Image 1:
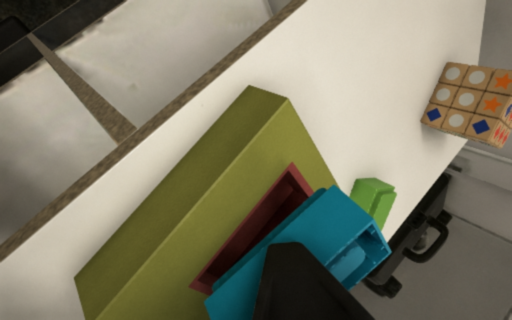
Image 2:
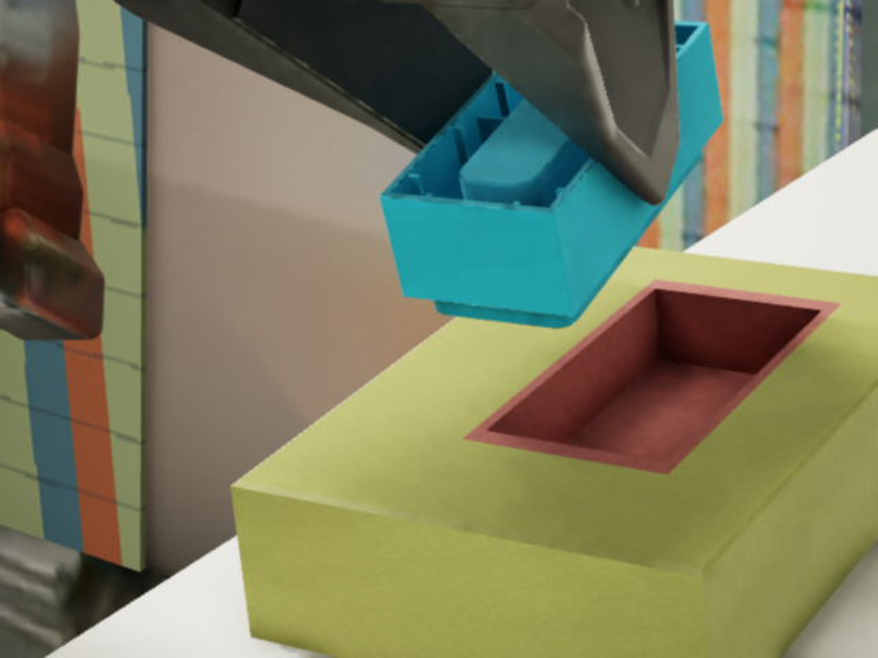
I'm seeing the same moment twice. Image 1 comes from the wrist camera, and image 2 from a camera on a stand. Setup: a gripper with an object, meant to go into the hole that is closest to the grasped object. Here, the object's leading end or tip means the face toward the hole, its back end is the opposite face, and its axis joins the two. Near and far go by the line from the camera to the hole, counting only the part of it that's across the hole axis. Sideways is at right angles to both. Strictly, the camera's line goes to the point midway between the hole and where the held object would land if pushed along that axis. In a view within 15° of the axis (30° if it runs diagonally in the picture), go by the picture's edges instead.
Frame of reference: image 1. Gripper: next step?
Tilt the object's back end 11.6° toward the top of the picture, pivoting on its leading end. Shift the object 2 mm toward the bottom of the picture and 16 mm to the far side. Then slide it straight in.

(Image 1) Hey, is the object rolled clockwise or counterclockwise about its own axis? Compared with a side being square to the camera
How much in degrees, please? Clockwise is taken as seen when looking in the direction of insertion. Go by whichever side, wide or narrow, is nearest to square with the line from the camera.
counterclockwise, 8.6°

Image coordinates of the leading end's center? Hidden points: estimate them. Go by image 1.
[280, 247]

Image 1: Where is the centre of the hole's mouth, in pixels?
[260, 236]

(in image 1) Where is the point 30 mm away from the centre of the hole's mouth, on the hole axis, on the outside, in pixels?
[304, 275]

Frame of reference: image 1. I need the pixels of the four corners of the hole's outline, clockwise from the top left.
[288, 170], [311, 201], [235, 297], [196, 280]

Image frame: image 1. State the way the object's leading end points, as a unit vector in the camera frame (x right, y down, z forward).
[-0.46, -0.51, 0.73]

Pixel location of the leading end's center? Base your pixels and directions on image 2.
[573, 229]

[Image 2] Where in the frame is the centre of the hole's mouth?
[660, 368]

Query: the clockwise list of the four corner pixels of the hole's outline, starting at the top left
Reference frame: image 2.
[485, 430], [655, 288], [822, 310], [666, 461]

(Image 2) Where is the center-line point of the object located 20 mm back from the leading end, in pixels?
[553, 128]

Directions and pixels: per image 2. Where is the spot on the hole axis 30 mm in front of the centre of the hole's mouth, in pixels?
[651, 203]

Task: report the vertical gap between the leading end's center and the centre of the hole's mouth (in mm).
23 mm

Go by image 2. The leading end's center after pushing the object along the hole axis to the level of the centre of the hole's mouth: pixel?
[581, 350]

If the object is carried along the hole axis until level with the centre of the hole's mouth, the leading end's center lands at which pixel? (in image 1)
[247, 219]

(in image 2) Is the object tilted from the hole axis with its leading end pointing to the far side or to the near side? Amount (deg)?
far side, 10.0°

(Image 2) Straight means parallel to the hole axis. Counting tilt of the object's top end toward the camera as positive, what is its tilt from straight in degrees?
10.0°
